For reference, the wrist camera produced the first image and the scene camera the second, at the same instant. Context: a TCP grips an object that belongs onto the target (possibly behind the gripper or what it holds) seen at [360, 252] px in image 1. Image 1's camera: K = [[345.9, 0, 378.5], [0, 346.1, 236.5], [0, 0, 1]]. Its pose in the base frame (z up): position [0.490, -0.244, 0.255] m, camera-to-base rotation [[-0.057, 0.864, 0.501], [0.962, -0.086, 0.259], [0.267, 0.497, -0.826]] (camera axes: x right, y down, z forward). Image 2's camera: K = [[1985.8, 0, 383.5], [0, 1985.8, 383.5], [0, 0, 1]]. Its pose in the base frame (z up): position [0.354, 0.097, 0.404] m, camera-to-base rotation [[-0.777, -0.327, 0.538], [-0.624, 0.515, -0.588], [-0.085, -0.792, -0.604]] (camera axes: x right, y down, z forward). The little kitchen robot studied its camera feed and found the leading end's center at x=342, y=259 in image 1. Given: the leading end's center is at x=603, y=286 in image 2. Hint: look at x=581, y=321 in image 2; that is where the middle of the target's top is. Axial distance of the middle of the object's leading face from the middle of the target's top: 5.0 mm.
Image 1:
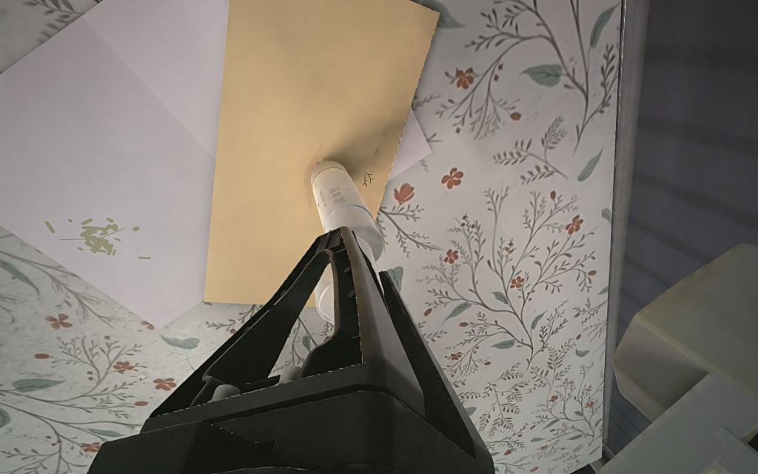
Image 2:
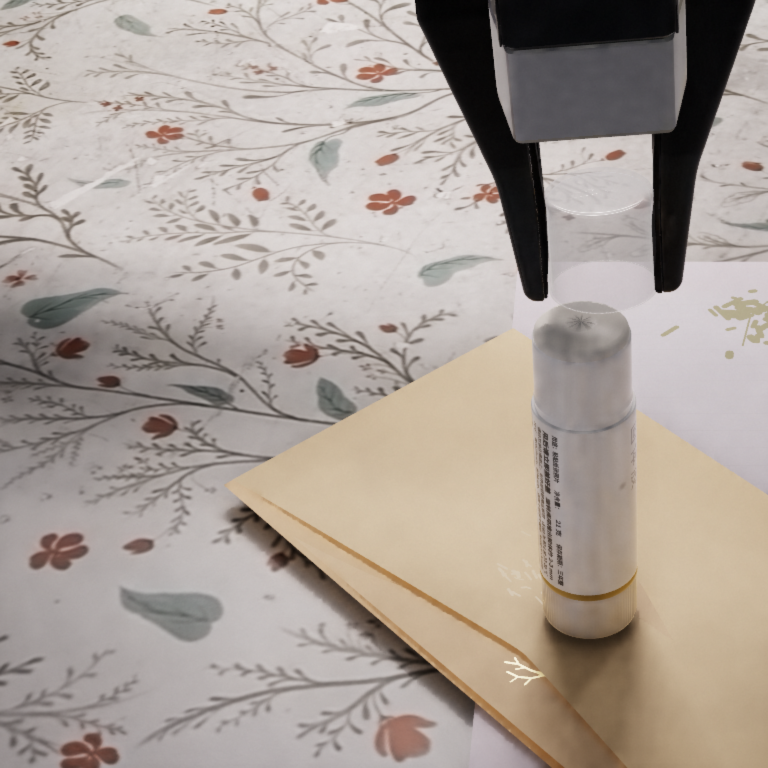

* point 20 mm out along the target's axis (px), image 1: x=371, y=279
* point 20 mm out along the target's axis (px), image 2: x=578, y=250
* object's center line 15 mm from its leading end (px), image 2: x=600, y=229
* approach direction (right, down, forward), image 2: [0.08, 0.79, 0.60]
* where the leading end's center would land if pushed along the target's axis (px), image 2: x=604, y=303
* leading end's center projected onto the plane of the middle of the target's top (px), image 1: x=340, y=253
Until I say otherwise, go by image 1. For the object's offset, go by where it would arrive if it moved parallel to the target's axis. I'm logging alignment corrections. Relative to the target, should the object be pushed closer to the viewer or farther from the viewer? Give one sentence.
It should be pushed farther from the viewer.
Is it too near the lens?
Yes
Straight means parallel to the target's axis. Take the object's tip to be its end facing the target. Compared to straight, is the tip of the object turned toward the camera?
Yes
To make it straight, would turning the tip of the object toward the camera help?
No
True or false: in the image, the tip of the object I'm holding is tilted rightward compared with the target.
True
